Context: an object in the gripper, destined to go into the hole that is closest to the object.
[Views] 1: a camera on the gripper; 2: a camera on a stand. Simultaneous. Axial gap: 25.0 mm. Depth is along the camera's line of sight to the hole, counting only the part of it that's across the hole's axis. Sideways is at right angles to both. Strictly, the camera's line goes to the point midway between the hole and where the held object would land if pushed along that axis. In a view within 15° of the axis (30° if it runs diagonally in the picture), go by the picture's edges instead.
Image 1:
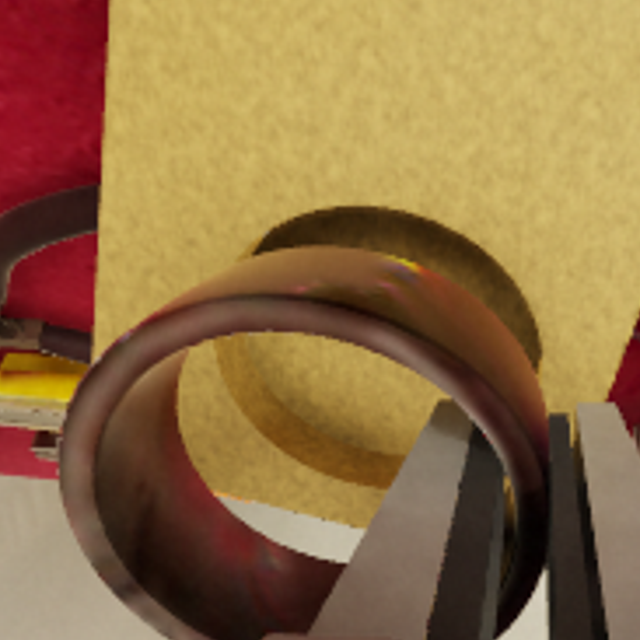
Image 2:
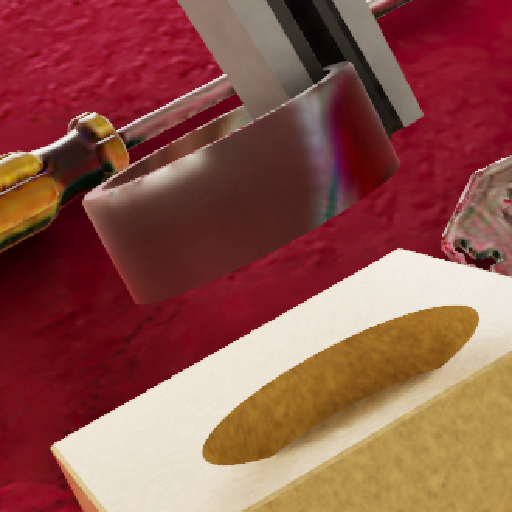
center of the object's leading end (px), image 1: [347, 432]
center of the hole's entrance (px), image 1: [377, 359]
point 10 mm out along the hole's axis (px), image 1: [362, 389]
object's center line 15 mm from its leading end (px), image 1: [310, 503]
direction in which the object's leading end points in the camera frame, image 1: [0.03, -0.40, 0.92]
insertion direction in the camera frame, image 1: [0.04, -0.44, 0.90]
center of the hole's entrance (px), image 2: [340, 381]
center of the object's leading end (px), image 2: [268, 230]
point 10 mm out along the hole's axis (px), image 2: [311, 323]
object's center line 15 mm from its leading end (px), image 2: [222, 142]
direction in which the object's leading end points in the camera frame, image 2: [0.45, 0.89, 0.09]
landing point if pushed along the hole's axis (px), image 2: [340, 376]
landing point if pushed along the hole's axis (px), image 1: [388, 345]
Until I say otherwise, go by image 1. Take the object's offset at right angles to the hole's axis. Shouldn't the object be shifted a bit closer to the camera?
No
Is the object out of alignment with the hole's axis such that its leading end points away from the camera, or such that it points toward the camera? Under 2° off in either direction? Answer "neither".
away
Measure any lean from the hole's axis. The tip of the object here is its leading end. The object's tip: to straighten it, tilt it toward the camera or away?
Toward, by 3°.
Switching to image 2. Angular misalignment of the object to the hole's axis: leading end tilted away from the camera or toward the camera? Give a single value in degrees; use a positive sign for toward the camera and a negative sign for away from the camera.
3
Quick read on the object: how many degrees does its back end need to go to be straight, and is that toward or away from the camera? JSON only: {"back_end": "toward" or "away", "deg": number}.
{"back_end": "toward", "deg": 3}
